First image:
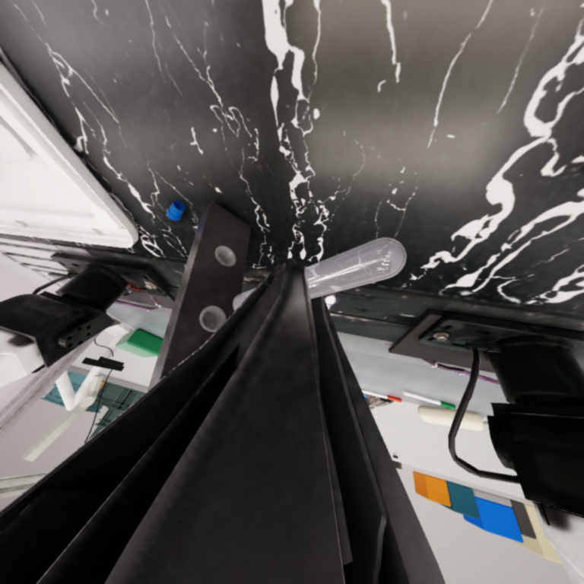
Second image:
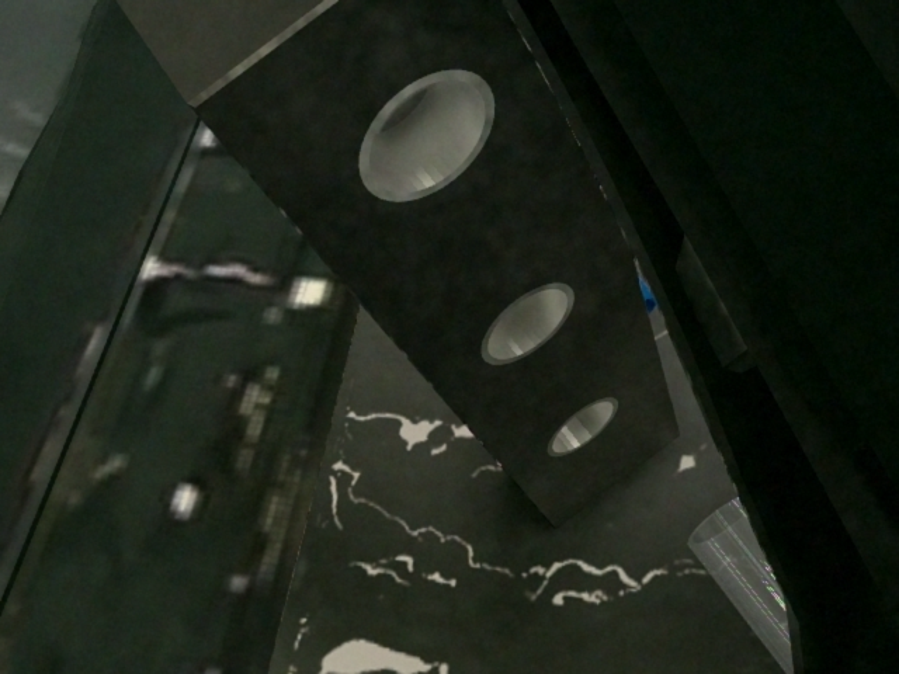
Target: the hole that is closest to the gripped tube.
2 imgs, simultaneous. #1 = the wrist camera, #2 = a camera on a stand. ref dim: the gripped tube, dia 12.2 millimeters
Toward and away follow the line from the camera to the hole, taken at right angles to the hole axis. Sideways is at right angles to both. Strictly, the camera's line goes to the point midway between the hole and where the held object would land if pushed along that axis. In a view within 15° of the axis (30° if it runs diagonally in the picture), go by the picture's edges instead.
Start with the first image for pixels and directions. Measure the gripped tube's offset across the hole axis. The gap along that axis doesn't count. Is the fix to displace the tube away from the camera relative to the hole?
Yes
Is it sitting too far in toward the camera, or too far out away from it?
Too far in toward the camera
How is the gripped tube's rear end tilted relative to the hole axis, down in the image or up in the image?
Down
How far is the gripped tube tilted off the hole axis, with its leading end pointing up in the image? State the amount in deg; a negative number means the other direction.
+3
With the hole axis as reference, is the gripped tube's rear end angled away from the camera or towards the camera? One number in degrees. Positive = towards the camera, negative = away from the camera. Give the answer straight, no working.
0
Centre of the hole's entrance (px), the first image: (213, 318)
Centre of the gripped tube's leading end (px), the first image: (242, 305)
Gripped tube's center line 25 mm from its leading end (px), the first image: (274, 294)
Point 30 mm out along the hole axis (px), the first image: (234, 309)
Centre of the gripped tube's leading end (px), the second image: (722, 520)
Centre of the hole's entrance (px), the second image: (528, 325)
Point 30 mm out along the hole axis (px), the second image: (639, 459)
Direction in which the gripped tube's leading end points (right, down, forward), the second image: [-0.48, -0.69, 0.53]
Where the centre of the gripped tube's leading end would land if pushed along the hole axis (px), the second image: (541, 306)
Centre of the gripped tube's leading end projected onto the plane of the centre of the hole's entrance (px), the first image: (208, 320)
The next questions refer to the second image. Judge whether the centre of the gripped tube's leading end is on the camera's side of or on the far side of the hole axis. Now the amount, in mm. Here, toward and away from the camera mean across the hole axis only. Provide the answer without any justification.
2 mm to the camera's side
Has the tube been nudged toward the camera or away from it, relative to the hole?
Toward it
